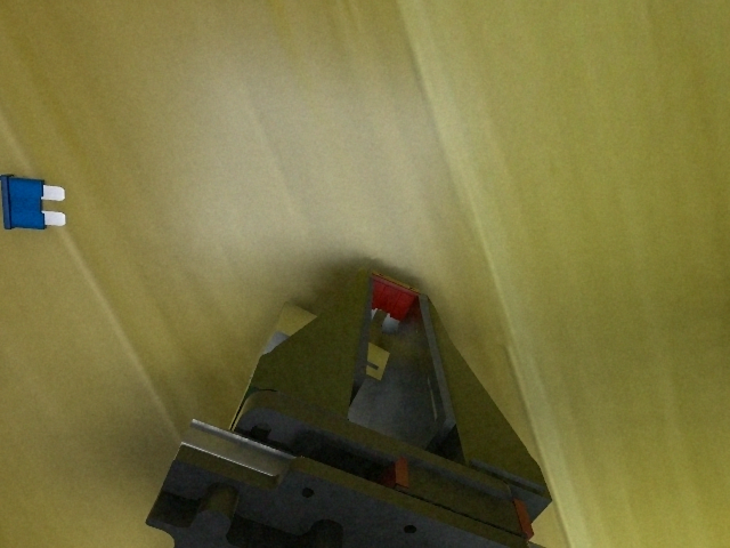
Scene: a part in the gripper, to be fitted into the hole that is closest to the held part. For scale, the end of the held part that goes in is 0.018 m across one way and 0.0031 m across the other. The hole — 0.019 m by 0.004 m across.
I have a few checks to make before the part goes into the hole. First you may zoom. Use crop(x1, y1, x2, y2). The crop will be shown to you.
crop(280, 230, 440, 390)
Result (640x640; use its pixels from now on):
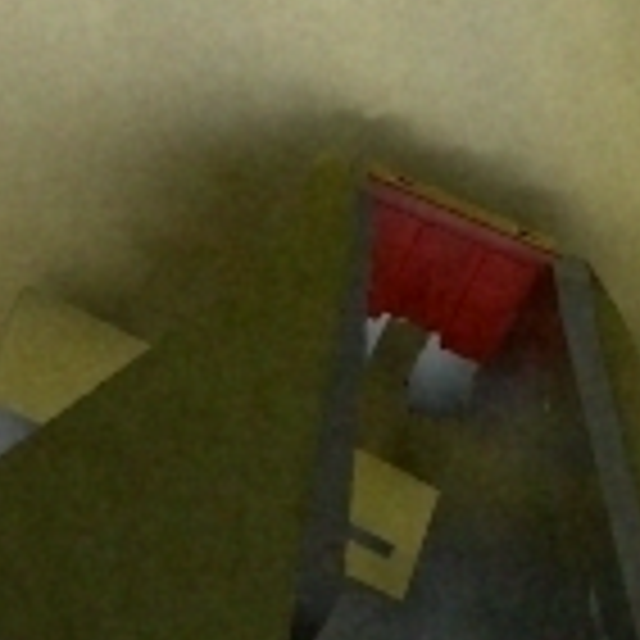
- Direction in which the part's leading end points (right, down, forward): [-0.41, 0.89, 0.22]
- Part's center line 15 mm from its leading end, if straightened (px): (458, 258)
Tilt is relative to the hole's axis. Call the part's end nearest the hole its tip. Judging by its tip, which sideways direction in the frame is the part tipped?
Right
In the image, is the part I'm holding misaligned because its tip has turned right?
Yes
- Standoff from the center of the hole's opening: 12 mm
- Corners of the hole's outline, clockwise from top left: (218, 457), (396, 545), (399, 564), (217, 475)
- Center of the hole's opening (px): (308, 510)
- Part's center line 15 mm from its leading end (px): (445, 252)
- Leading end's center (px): (375, 396)
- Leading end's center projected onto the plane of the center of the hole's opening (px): (310, 504)
